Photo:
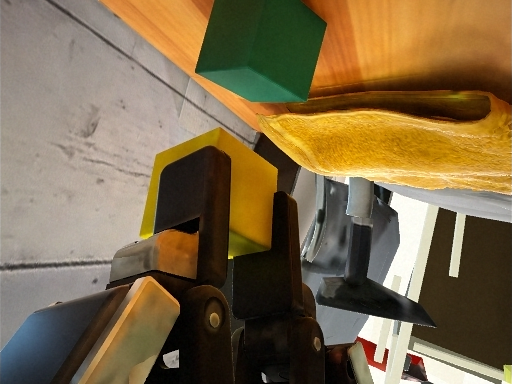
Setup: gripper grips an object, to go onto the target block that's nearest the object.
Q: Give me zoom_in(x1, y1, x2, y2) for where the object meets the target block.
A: zoom_in(130, 10, 350, 230)
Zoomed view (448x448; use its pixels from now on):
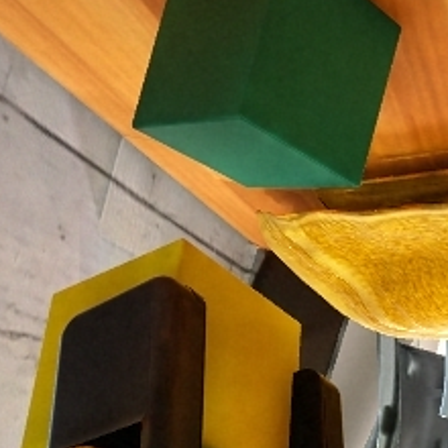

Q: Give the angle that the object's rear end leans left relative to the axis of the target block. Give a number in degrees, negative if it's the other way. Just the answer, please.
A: -7

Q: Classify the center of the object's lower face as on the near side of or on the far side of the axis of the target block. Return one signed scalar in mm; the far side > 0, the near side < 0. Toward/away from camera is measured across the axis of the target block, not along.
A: -5.4

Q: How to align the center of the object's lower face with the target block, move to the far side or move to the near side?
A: far side

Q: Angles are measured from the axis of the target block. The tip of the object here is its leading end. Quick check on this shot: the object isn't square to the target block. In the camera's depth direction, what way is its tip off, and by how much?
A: Away from the camera, 26°

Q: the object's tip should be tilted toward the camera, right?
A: yes
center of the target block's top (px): (244, 158)
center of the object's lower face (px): (178, 308)
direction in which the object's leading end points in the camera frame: [0.07, -0.89, 0.45]
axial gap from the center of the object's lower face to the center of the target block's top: 28.3 mm
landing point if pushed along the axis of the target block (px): (223, 142)
